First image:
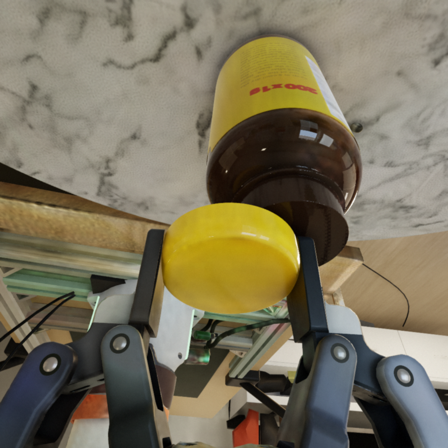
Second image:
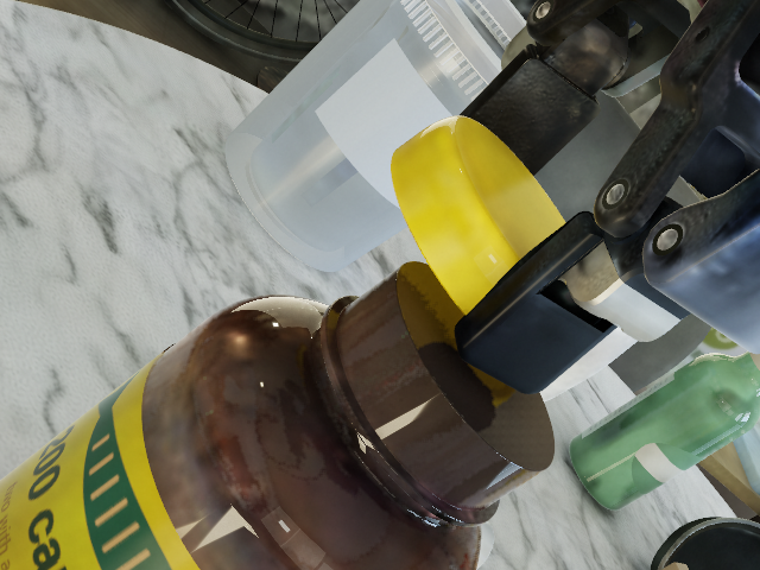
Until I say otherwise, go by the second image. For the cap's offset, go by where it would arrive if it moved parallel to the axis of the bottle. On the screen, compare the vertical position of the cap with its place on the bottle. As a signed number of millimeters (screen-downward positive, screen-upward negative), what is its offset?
-18 mm
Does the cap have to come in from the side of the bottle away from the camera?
Yes
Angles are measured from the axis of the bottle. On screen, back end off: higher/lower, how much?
Lower, 2.2°
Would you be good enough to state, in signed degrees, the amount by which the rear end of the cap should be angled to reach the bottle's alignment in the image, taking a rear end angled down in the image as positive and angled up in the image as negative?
-2.2°
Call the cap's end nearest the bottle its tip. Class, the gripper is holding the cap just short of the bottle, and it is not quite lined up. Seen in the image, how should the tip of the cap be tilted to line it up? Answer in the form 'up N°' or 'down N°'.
down 2.2°
